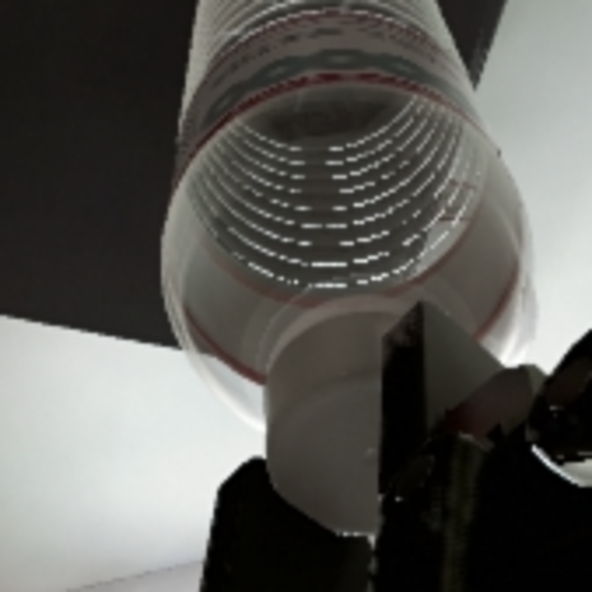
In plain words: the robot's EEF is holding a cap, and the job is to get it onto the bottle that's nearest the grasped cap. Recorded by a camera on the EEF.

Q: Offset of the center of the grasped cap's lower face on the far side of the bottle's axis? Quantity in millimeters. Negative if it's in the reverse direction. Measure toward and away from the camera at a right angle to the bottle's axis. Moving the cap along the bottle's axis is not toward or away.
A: -7.1
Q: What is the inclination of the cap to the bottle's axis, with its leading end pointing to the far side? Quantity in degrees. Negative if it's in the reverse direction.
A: 0.5
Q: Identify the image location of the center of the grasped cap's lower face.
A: [365, 400]
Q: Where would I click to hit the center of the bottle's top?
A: [363, 383]
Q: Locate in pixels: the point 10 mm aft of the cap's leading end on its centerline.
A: [370, 444]
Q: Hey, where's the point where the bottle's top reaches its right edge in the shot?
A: [460, 371]
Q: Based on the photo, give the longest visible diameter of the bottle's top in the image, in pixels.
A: 193 px
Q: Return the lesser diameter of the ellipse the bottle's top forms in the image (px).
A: 161 px
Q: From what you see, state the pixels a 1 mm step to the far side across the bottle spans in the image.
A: 5.6
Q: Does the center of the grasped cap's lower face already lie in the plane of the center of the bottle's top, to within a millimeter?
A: no
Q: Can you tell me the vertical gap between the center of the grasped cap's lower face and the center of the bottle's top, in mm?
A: 14.9 mm
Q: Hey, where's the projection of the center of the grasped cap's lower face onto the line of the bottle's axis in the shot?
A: [370, 443]
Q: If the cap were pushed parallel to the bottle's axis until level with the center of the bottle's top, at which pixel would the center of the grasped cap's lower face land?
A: [358, 342]
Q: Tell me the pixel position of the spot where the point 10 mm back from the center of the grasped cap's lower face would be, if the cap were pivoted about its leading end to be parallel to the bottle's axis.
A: [371, 444]
